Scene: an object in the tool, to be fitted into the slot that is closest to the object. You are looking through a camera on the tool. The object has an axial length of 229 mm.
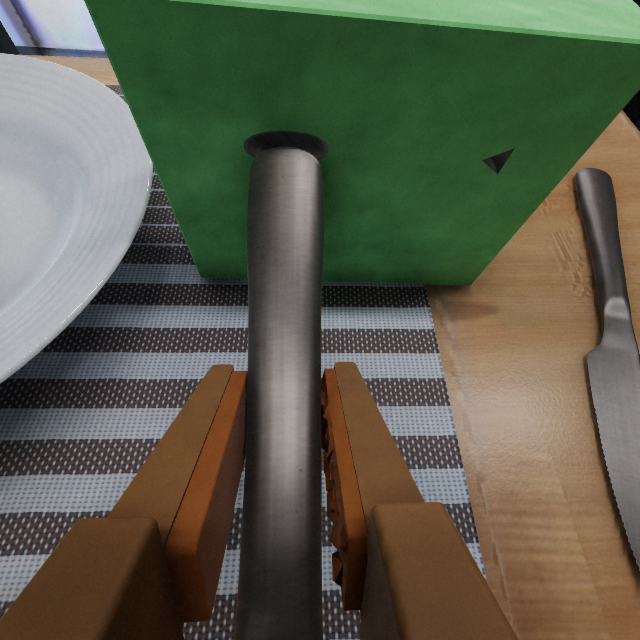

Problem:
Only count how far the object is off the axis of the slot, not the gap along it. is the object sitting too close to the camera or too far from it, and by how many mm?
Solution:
too close to the camera, 1 mm
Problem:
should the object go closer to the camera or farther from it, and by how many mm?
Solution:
farther from the camera, 1 mm
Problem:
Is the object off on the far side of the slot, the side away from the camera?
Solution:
No
